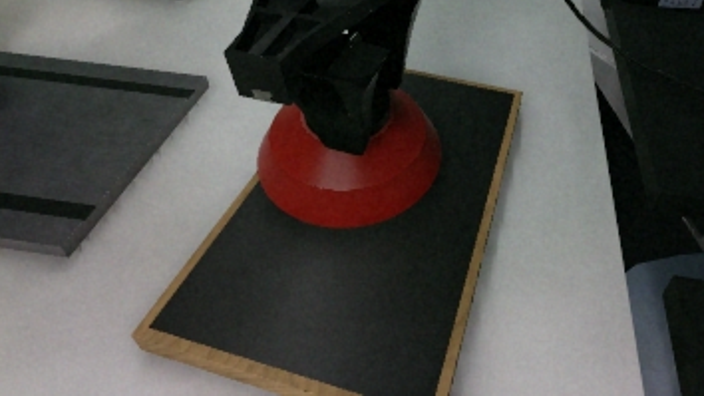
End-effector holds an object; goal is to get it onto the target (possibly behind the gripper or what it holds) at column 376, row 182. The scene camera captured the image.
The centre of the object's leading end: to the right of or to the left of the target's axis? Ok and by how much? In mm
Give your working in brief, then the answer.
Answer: Lower end at (351, 149), target at (376, 182)
Gap along the axis ≈ 13.1 mm
Pushed straight on, it lands at (353, 165)
Its miss has a component of 21.9 px to the left
Scale that way ≈ 1.71 px/mm
Offset = 21.9 / 1.71 = 12.8 mm
=> 12.8 mm left

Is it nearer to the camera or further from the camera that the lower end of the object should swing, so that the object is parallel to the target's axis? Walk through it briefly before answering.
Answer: If it were straight, the object would be seen about 46° from end-on
It's seen about 41° from end-on
Its upper end leans 46 - 41 = 5° nearer to the camera, so its lower end points further from the camera
=> nearer

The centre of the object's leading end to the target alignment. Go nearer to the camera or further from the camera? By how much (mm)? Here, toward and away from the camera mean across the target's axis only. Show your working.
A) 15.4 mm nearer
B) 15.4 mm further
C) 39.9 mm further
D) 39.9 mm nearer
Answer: Lower end at (351, 149), target at (376, 182)
Gap along the axis ≈ 13.1 mm
Pushed straight on, it lands at (353, 165)
Its miss has a component of 19.1 px further from the camera
Scale that way ≈ 1.24 px/mm
Offset = 19.1 / 1.24 = 15.4 mm
=> A

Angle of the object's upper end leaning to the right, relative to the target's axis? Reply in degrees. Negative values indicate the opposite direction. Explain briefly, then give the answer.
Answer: Lower end at (351, 149)
10 mm back along its center line: (350, 138)
If it were straight, that would be at (350, 137)
The difference has a component of 0.1 px to the right
At about 1.77 px/mm, that's 0.1 / 1.77 = 0.1 mm
Its upper end leans asin(0.1 / 10) = 1° that way, so its lower end points to the left
=> +1

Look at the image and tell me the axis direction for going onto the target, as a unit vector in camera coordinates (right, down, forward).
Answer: [-0.05, 0.77, 0.64]

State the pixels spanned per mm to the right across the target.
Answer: 1.7

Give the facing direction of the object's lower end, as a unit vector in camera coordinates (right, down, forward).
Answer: [-0.07, 0.71, 0.70]
